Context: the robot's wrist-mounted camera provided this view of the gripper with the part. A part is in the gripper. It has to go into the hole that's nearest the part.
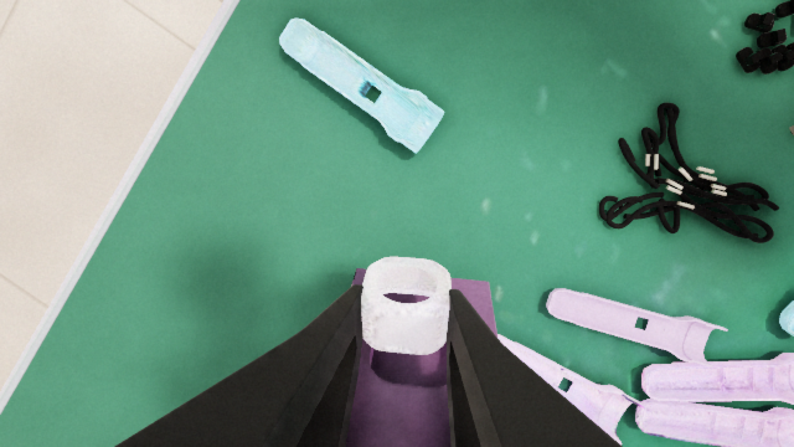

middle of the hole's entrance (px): [414, 347]
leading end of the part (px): [405, 319]
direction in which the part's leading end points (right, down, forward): [-0.02, 0.85, 0.52]
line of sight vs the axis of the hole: 40°
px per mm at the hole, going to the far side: 2.4
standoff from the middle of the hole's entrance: 14.2 mm
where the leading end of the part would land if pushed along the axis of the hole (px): [402, 349]
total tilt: 2°
